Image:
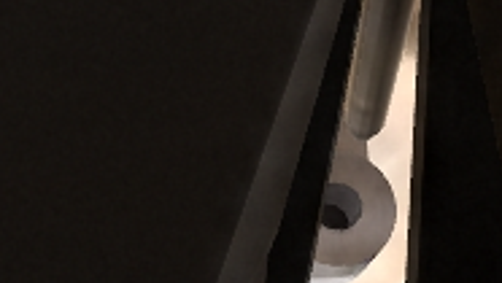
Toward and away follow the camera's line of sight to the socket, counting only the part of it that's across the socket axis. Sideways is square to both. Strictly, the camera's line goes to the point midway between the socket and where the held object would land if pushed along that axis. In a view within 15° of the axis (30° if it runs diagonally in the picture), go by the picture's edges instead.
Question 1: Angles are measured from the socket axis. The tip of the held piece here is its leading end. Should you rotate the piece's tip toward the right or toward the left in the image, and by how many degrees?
Toward the left, 10°
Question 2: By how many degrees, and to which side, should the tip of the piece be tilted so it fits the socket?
10° to the left
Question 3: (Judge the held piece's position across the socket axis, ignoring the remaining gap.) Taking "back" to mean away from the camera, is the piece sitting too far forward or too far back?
too far back
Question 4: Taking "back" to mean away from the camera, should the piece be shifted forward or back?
forward
